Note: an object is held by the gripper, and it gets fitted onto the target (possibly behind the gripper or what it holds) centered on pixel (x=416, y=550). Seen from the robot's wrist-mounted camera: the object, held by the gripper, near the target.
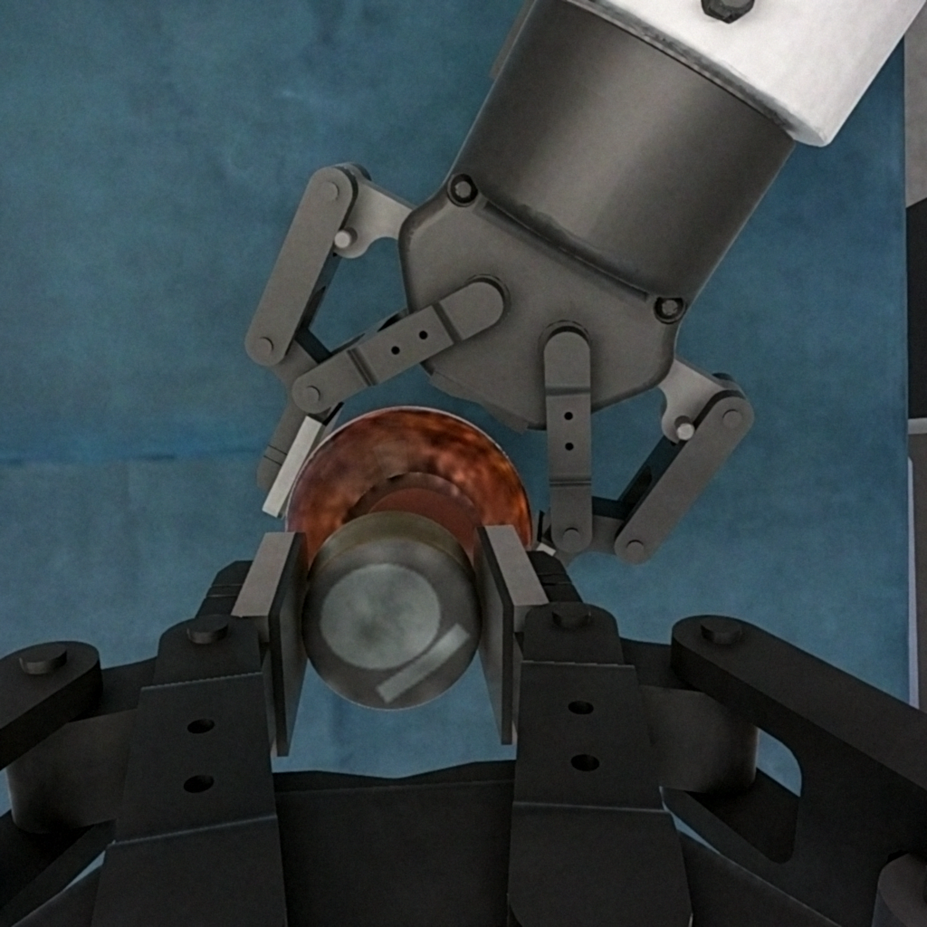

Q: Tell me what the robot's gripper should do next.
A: Tilt the object's rear end 8 degrees toward the top of the picture, pivoting on its leading end. Shift the object 5.4 mm to the right and 5.6 mm toward the top of the picture. Then guide it straight on.
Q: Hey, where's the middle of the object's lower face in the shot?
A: (391,594)
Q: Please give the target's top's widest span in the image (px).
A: 122 px
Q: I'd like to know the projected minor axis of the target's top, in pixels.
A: 119 px
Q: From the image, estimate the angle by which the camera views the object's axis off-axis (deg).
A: 16 degrees
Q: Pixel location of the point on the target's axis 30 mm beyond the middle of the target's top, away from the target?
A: (423,567)
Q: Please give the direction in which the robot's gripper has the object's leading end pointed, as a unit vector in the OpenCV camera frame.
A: [-0.09, -0.14, 0.99]
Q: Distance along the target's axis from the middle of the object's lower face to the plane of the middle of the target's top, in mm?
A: Hard to tell from nearly end-on: about 14 to 33 mm. A look from the side would settle it.
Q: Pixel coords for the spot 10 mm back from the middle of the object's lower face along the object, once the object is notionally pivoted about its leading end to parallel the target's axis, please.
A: (392,602)
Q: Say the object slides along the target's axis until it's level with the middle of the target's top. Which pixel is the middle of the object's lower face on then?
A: (390,578)
